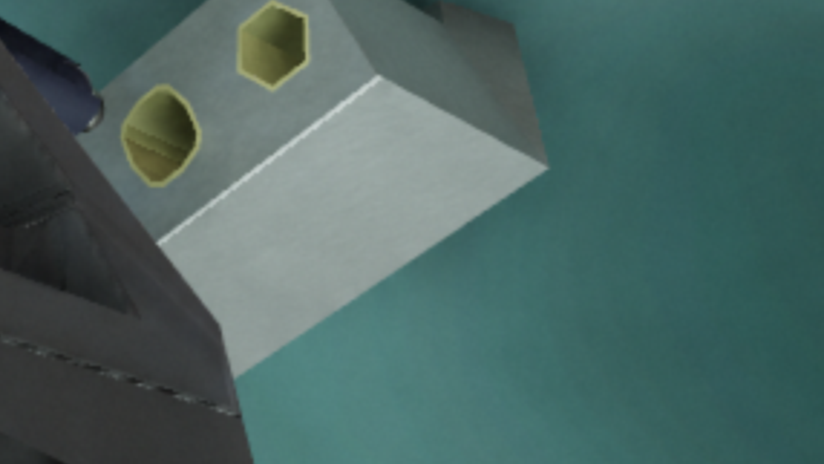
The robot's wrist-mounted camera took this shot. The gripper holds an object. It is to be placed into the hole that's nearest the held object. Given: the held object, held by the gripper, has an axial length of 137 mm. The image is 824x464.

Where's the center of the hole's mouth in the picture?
(159, 135)
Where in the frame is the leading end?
(96, 116)
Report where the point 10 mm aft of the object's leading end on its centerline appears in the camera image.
(52, 91)
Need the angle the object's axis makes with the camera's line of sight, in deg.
46 degrees
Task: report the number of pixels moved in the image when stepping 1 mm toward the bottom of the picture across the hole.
6.4
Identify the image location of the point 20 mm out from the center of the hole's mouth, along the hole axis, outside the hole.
(70, 94)
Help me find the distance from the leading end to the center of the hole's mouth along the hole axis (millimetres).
11.7 mm
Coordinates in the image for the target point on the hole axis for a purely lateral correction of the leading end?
(108, 111)
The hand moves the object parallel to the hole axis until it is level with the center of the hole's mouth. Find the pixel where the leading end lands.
(147, 139)
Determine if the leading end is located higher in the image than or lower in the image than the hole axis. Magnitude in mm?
Lower, 1.4 mm
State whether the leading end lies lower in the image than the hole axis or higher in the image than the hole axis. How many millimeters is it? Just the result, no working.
Lower, 1.4 mm
